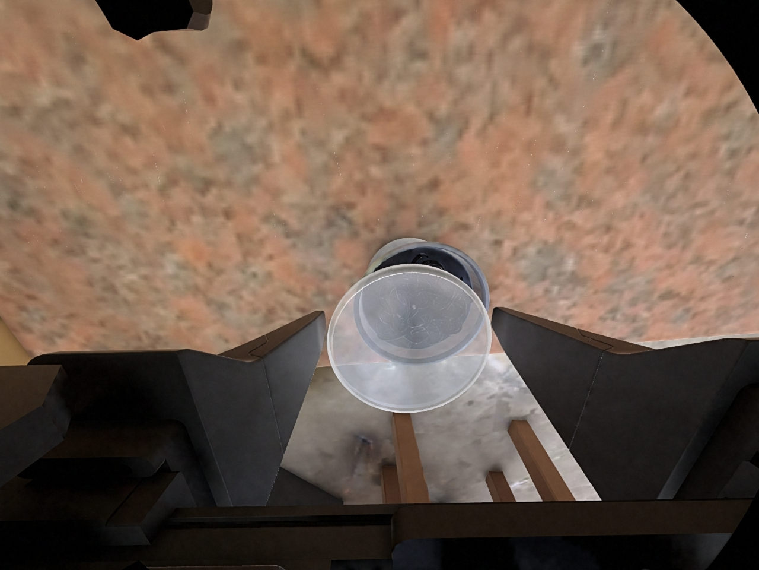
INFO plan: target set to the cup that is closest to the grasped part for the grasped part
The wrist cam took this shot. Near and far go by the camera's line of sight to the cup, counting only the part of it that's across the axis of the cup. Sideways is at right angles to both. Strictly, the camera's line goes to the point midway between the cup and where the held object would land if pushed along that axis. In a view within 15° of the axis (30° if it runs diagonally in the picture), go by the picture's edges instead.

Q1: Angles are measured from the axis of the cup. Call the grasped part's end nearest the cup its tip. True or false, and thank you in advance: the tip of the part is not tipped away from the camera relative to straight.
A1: False
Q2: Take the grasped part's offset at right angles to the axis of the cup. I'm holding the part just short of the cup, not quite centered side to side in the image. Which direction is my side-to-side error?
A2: Leftward.
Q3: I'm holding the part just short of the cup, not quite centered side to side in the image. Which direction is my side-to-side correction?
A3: Rightward.
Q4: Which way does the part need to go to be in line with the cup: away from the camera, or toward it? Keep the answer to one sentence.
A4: It needs to go toward the camera.
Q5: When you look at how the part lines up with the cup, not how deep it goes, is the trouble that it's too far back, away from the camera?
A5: Yes
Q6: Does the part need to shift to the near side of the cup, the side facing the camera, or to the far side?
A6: near
